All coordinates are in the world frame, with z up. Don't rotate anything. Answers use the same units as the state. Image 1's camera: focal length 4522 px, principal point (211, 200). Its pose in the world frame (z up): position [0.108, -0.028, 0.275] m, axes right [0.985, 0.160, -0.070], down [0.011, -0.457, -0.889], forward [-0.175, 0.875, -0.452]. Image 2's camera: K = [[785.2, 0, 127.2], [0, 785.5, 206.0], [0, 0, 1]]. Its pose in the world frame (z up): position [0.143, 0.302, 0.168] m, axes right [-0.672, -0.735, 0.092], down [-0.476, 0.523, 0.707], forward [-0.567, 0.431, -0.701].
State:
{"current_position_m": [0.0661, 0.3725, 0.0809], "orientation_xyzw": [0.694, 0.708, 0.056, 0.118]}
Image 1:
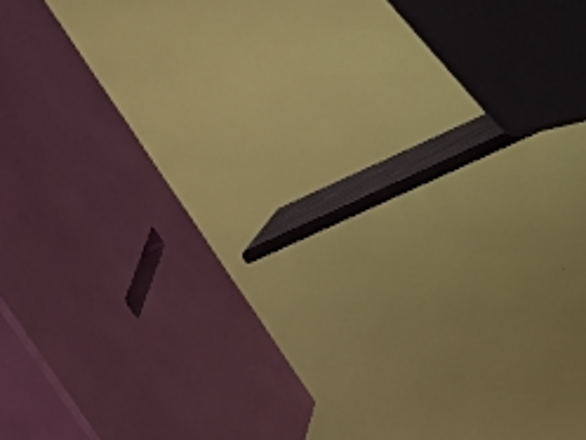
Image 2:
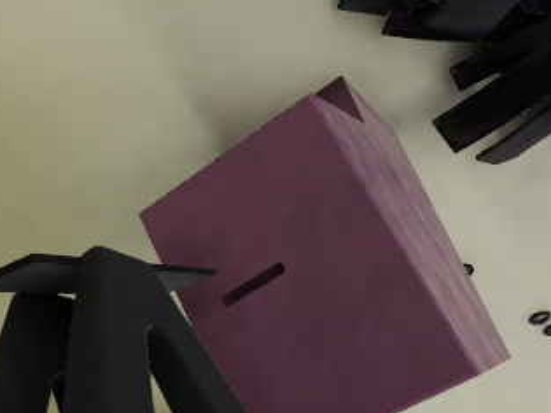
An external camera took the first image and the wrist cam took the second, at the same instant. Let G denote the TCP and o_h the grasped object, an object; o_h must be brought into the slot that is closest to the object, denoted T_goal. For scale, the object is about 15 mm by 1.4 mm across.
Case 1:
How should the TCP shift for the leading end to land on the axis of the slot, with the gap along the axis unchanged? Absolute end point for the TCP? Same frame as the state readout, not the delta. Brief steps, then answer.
Now at [0.0661, 0.3725, 0.0809]
Move by [-0.0027, -0.0095, 0.0050]
x: 0.0661 - 0.0027 = 0.0634
y: 0.3725 - 0.0095 = 0.3630
z: 0.0809 + 0.0050 = 0.0859
Answer: [0.0634, 0.3630, 0.0859]
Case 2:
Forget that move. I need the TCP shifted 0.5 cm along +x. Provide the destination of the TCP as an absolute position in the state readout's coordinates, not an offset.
[0.0711, 0.3725, 0.0809]
